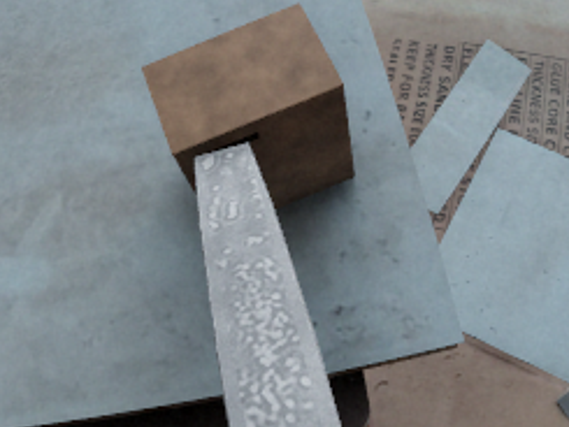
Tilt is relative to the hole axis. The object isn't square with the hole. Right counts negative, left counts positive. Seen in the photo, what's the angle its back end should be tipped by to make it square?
-6°
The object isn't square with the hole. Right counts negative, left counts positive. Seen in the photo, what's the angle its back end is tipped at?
6°
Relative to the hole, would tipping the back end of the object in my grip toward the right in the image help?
Yes
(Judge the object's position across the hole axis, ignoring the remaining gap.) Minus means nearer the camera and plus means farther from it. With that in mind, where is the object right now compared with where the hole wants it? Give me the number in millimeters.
-3.9 mm
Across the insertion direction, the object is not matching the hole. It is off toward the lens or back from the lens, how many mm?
Toward the lens, 3.9 mm.
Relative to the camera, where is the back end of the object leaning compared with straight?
Toward the camera
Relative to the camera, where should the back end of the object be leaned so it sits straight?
Away from the camera
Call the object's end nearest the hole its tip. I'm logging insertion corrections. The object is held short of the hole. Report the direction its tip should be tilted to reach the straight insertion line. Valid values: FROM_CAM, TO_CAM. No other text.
TO_CAM
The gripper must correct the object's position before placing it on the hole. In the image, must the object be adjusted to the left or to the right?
To the right
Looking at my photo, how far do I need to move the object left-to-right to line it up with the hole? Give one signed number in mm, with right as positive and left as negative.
+2.8 mm
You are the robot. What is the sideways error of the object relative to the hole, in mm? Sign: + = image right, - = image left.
-2.8 mm
